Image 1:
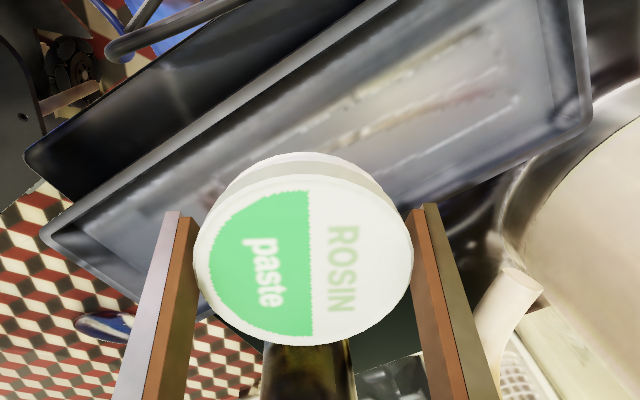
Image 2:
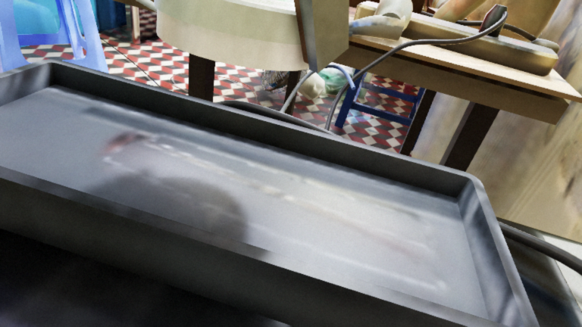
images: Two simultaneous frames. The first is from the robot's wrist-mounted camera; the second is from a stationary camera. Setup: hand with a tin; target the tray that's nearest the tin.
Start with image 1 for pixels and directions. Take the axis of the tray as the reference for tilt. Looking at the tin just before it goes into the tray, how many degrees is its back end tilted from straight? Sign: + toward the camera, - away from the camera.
+5°
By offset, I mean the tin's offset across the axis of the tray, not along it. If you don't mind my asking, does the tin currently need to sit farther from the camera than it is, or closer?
farther
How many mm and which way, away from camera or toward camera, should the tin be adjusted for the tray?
7 mm away from the camera.
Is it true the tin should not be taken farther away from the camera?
No
